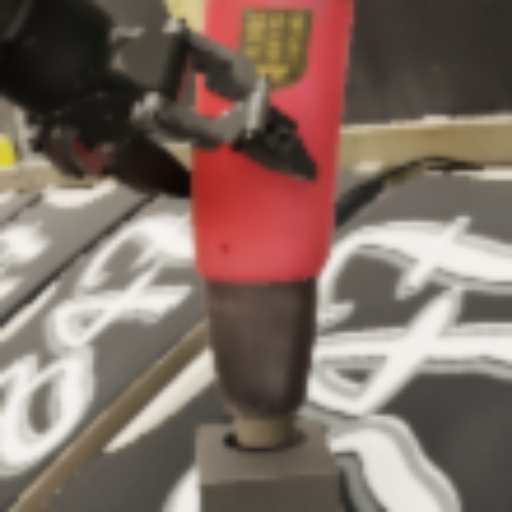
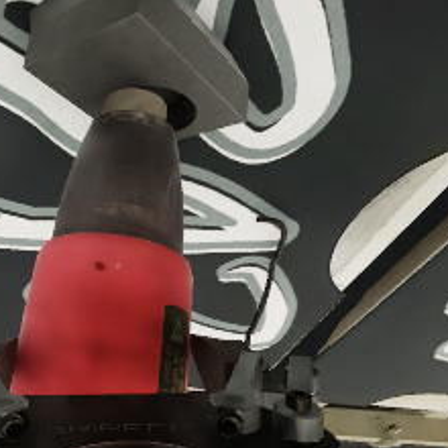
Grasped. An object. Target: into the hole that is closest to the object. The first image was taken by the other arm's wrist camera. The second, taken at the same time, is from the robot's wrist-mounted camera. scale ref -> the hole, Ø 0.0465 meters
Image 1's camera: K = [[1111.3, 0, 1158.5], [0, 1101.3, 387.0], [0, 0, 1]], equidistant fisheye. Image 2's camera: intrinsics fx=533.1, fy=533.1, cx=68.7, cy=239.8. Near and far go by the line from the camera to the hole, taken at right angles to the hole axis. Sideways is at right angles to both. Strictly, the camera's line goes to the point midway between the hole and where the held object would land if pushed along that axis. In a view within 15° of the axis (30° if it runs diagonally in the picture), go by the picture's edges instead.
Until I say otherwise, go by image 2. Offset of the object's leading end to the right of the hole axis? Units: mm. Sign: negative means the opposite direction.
-9

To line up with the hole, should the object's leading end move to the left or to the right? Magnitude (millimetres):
9 mm right

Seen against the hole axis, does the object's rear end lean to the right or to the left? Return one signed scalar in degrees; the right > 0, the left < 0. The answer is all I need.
0

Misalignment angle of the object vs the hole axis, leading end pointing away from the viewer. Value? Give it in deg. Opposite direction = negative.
1

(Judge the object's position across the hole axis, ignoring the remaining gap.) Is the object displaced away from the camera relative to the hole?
No
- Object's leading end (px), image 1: (266, 438)
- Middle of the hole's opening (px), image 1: (265, 438)
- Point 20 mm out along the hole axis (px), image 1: (263, 399)
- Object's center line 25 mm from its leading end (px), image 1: (263, 387)
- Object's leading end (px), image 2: (135, 106)
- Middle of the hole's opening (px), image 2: (151, 111)
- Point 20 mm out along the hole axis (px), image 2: (147, 145)
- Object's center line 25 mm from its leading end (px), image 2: (129, 149)
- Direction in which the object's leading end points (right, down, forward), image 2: [0.15, -0.94, 0.31]
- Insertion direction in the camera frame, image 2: [0.15, -0.94, 0.29]
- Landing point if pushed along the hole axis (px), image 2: (136, 99)
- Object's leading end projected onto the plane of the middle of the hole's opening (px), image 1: (266, 445)
